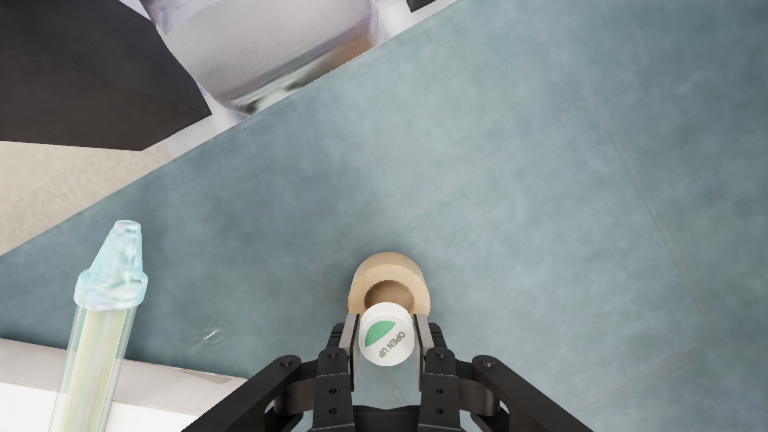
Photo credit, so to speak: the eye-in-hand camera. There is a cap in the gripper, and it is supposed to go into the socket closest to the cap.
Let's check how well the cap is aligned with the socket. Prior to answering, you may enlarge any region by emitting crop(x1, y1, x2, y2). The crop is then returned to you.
crop(330, 270, 460, 400)
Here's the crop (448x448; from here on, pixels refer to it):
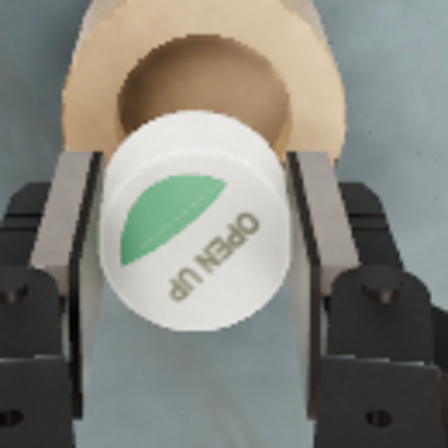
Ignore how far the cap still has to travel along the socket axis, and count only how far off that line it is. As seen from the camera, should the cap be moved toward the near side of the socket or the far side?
near
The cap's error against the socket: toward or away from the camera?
Away
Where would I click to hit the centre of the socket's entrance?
(203, 119)
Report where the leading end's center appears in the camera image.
(194, 199)
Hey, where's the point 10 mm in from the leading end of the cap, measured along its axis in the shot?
(195, 230)
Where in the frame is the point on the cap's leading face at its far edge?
(196, 286)
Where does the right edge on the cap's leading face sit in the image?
(287, 197)
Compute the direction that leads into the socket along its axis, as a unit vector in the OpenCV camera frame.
[0.00, -0.14, 0.99]
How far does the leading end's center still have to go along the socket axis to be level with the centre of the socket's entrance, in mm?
18 mm
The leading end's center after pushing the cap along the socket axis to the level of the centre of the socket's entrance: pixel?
(194, 152)
